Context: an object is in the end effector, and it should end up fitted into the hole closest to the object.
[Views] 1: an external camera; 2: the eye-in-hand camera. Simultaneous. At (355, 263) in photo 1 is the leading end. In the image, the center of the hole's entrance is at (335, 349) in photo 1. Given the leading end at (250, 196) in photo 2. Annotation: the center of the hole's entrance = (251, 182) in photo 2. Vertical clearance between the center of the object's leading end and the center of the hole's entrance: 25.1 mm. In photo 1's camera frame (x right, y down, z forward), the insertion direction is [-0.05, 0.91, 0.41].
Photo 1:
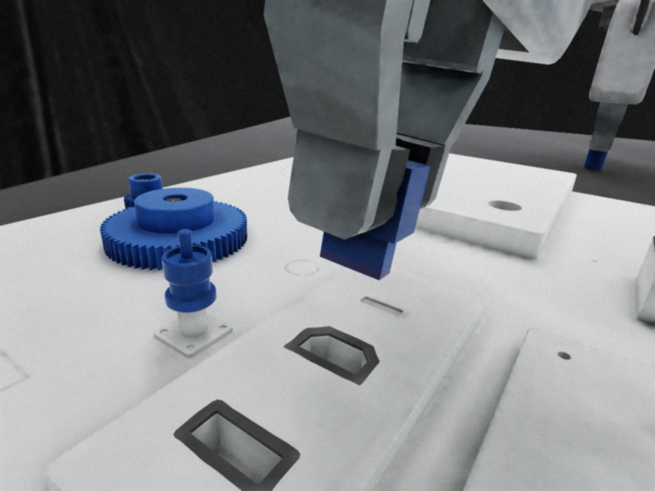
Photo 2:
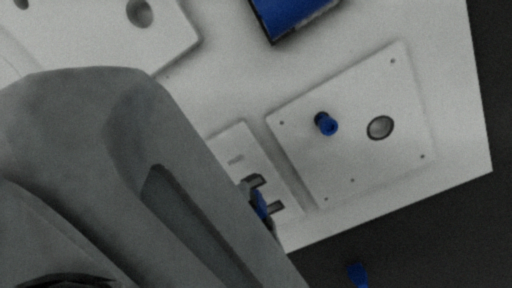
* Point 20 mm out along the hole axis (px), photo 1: (339, 285)
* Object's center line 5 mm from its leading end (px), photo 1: (359, 245)
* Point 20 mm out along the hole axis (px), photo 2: (251, 196)
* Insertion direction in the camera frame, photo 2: [0.00, -0.42, 0.91]
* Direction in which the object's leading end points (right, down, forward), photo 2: [0.01, -0.30, 0.95]
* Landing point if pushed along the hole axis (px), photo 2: (251, 178)
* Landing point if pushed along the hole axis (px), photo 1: (349, 345)
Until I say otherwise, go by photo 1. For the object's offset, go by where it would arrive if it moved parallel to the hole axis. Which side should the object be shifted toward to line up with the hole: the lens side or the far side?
the lens side
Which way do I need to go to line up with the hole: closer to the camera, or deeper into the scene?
Closer to the camera.
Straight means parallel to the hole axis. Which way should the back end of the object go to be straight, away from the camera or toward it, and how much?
Toward the camera, 3.9 degrees.
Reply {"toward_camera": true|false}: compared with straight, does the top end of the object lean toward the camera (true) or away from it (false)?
{"toward_camera": false}
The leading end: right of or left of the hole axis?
Right
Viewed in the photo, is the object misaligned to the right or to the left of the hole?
Right
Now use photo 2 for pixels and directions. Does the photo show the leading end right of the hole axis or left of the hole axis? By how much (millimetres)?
Left, 1 mm
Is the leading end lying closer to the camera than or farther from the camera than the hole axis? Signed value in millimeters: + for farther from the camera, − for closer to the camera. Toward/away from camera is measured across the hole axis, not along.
-4
